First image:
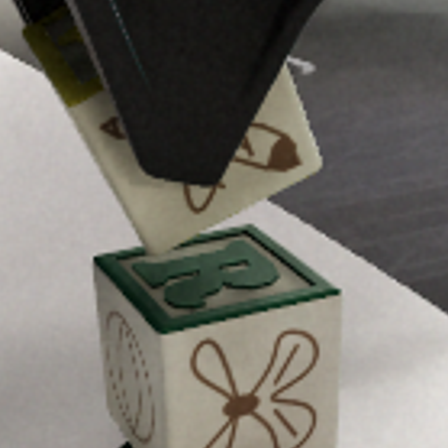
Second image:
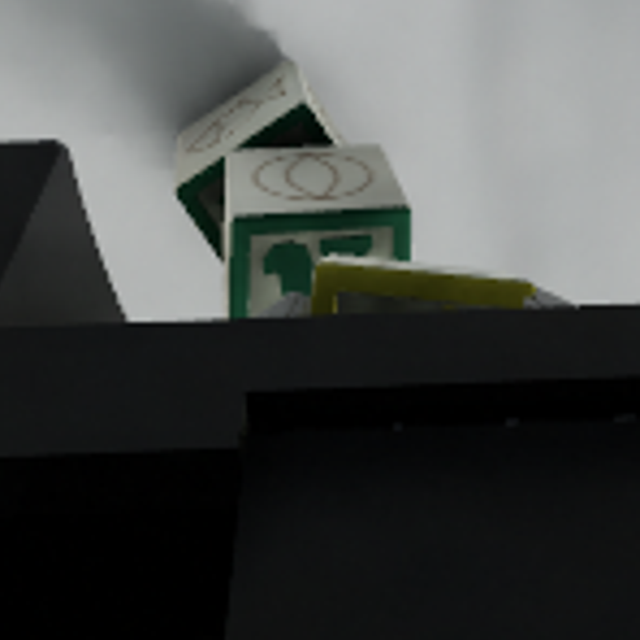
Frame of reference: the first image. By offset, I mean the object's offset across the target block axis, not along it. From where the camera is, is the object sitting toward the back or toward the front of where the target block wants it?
back

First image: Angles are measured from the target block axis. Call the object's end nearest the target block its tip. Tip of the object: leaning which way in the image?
Right

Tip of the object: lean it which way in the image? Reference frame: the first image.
Left

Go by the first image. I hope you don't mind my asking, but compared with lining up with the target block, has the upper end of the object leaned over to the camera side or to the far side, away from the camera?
Camera side

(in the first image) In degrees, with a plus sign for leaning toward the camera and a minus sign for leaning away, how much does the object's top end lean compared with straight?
+19°

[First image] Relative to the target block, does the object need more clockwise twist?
No.

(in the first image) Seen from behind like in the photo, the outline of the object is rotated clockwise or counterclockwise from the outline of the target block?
clockwise

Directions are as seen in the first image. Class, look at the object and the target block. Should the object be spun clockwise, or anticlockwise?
anticlockwise
